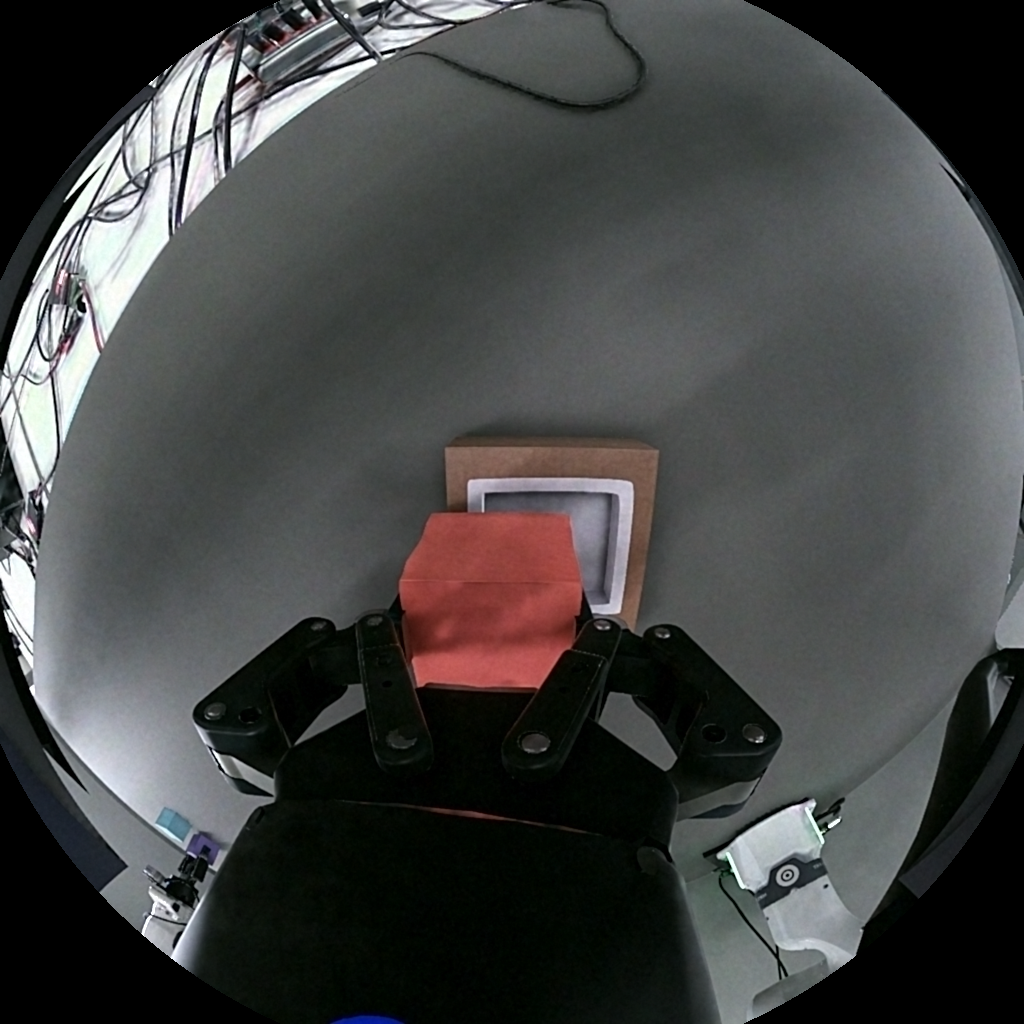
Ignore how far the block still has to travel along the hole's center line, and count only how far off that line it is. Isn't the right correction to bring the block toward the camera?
Yes

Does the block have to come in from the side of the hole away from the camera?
Yes

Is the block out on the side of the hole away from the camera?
Yes

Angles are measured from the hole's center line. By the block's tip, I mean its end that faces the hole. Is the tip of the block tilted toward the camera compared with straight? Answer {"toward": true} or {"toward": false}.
{"toward": true}

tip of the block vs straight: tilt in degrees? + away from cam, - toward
-2°

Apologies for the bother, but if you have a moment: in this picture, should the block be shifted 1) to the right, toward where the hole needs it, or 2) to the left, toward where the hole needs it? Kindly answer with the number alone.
1

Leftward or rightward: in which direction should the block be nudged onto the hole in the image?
Rightward

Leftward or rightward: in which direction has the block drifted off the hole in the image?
Leftward
